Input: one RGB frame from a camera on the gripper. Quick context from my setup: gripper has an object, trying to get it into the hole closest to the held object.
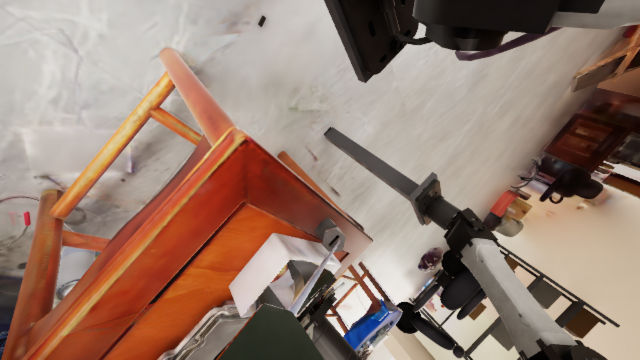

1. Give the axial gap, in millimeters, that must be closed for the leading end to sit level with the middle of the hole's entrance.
Hard to tell when looking along the axis: probably 0 to 8 mm. A side view would settle it.

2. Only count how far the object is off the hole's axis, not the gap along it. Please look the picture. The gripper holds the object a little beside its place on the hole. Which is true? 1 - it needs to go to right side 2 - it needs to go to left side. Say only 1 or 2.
2

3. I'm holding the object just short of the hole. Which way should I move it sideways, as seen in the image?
Left.
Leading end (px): [335, 245]
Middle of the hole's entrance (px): [333, 241]
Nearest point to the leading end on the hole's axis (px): [333, 241]
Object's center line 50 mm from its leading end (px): [331, 251]
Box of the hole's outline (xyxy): [327, 234, 339, 247]

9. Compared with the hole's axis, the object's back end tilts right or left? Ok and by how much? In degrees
Left, 3°

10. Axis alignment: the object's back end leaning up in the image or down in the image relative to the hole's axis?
Up
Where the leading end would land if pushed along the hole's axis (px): [335, 245]

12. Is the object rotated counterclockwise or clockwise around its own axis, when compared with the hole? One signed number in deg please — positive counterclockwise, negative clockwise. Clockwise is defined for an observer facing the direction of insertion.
5

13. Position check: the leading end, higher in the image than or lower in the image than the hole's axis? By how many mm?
Lower, 6 mm
